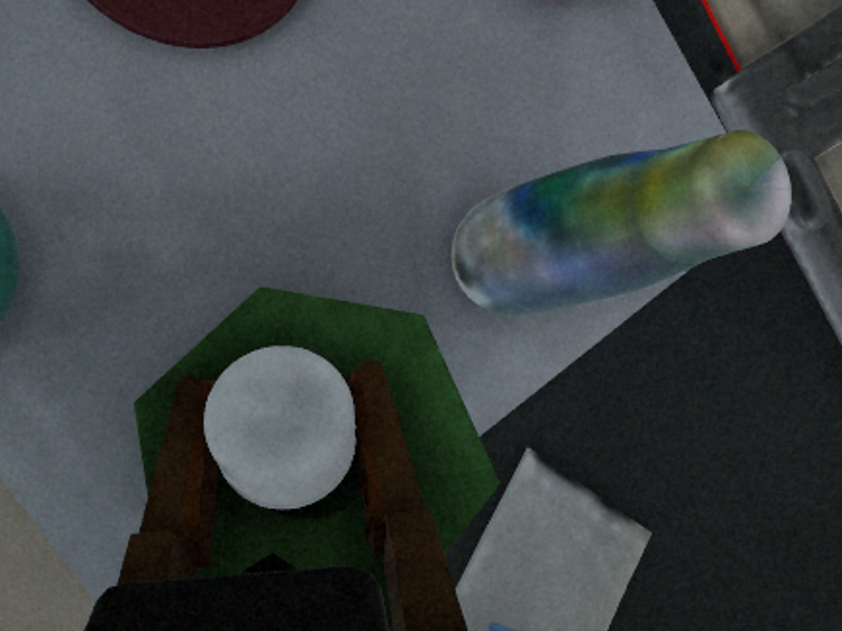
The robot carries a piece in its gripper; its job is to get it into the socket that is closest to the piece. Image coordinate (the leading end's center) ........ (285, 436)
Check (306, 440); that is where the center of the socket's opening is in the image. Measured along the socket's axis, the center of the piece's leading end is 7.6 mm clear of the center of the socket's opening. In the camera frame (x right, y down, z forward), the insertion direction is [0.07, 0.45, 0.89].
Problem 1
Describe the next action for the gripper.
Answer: Swing the piece's back end 3° down in the image, pivoting on its leading end. Shift the piece 4 mm right. Then push it straight in.
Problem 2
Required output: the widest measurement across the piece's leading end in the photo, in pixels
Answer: 142 px
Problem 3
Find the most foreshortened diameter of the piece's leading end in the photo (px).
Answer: 135 px
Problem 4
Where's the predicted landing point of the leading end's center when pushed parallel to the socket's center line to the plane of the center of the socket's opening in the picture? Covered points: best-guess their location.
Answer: (289, 445)
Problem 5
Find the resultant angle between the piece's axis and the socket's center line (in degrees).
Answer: 3°
